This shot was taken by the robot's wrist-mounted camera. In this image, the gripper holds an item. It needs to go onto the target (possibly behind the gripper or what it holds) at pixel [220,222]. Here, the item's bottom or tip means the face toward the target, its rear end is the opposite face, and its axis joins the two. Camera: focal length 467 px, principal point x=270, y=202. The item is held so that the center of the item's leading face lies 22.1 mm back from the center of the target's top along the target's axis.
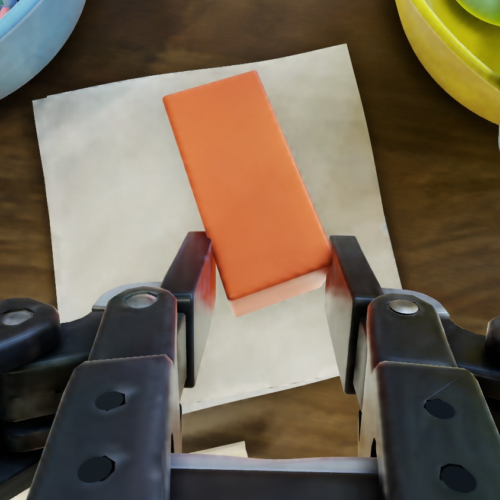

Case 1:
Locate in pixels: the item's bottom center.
x=247, y=213
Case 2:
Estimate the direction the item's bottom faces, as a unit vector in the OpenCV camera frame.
[-0.02, 0.36, 0.93]
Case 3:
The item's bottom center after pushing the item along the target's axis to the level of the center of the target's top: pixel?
x=248, y=223
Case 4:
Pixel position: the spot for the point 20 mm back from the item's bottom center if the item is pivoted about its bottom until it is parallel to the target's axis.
x=245, y=201
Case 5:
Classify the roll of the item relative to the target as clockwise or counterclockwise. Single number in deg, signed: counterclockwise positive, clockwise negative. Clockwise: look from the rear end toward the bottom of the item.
9.0
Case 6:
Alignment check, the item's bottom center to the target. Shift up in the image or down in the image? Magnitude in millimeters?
0.7 mm up
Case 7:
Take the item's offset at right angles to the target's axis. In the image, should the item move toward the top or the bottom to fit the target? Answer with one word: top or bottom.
top
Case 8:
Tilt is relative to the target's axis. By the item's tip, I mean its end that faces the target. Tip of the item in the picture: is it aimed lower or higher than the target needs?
lower
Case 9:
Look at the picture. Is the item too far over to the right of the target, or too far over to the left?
right
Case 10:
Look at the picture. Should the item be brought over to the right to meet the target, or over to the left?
left
